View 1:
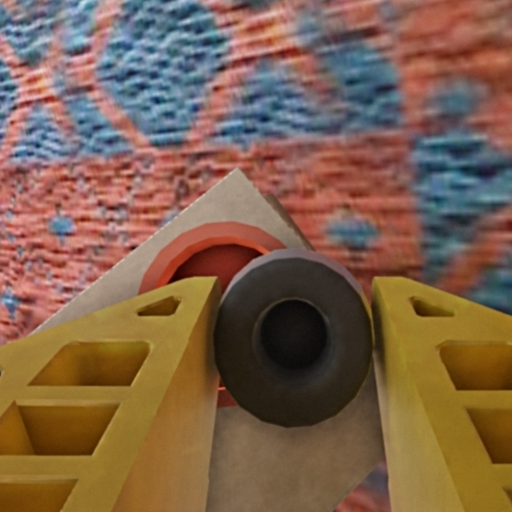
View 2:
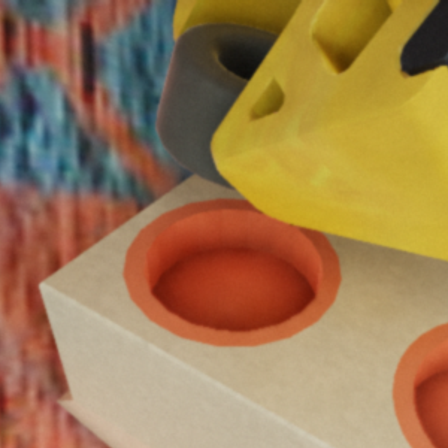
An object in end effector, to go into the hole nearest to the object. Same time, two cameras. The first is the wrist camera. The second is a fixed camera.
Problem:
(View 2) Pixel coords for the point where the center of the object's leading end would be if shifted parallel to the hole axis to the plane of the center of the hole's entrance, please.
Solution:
(240, 209)
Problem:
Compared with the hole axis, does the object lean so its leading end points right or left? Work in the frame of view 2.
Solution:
Left
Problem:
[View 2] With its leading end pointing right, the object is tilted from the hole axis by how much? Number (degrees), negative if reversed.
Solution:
-10
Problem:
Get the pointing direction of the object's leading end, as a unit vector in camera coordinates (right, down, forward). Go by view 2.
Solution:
[-0.33, 0.66, 0.67]
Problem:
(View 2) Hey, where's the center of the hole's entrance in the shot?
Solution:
(235, 265)
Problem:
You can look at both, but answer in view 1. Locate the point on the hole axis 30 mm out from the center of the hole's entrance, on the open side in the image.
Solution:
(201, 292)
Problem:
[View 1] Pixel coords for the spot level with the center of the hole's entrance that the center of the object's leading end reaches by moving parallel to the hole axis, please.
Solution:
(293, 331)
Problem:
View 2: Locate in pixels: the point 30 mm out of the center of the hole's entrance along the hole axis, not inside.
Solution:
(238, 83)
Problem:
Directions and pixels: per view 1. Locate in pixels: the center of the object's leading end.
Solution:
(294, 328)
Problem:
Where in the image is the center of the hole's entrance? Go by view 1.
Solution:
(222, 309)
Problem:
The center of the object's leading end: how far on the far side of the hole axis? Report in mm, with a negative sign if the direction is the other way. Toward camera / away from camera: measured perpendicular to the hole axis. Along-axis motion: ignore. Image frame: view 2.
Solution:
+13.6
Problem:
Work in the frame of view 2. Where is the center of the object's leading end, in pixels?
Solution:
(241, 145)
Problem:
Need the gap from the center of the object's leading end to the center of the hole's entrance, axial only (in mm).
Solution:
12.3
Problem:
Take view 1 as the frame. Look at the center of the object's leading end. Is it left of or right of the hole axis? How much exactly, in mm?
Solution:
13.1 mm right
